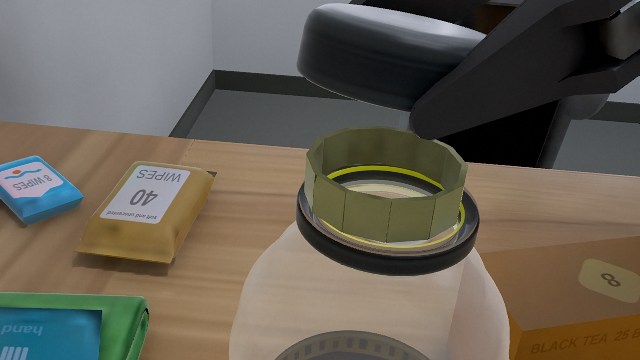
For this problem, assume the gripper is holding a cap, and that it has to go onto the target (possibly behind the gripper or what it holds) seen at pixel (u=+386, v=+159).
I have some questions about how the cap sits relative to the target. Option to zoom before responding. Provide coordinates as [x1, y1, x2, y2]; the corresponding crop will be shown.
[160, 0, 480, 320]
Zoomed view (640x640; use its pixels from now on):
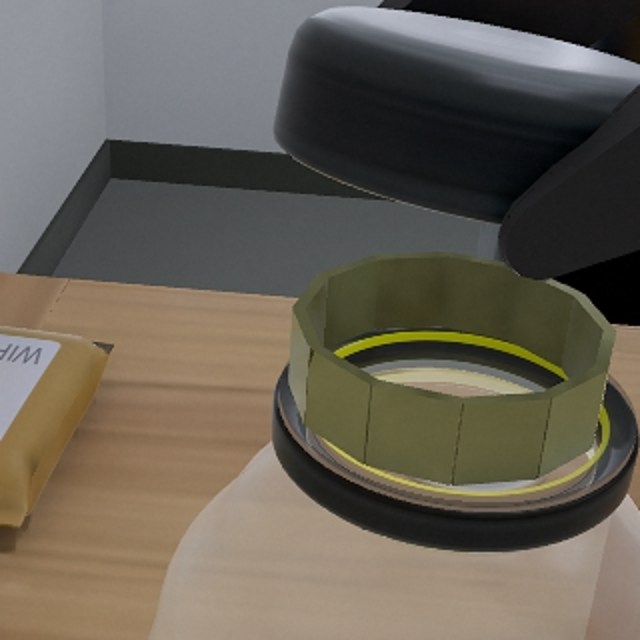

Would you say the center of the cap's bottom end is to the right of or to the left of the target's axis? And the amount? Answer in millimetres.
0 mm

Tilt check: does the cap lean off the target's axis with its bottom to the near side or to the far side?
Near side

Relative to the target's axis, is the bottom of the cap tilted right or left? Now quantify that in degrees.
Left, 6°

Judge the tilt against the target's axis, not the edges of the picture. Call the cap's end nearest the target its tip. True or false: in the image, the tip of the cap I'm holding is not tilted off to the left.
False
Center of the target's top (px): (453, 318)
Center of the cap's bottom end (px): (468, 172)
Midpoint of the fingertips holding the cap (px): (386, 188)
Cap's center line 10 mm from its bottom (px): (491, 74)
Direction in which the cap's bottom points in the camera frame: [-0.18, 0.91, 0.36]
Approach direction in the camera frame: [-0.06, 0.87, 0.50]
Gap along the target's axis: 17 mm
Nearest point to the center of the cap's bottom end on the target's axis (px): (472, 172)
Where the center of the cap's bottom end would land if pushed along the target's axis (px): (450, 319)
